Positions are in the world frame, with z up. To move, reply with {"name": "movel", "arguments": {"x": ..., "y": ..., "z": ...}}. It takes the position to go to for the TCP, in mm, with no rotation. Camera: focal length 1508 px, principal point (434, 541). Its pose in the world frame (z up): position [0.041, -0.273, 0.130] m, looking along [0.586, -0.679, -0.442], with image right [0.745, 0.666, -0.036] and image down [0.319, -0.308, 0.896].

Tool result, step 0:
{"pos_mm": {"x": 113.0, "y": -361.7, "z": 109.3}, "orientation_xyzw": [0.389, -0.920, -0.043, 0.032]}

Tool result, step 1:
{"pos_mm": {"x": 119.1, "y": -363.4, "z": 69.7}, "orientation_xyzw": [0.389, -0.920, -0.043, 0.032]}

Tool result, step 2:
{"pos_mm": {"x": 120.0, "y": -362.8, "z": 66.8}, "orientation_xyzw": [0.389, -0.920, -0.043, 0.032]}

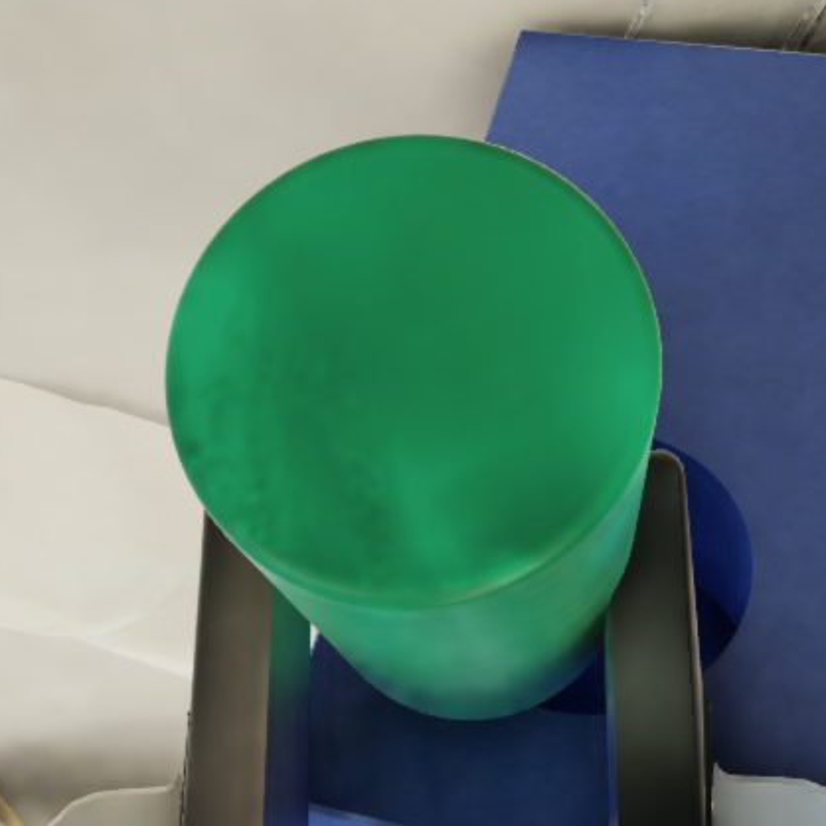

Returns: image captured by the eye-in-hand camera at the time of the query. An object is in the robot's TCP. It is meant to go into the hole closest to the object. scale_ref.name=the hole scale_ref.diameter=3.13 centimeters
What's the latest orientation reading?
[0.389, -0.920, -0.043, 0.032]
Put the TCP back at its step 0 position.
{"name": "movel", "arguments": {"x": 113.0, "y": -361.7, "z": 109.3}}
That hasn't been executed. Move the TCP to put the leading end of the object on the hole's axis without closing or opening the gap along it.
{"name": "movel", "arguments": {"x": 126.9, "y": -354.0, "z": 64.2}}
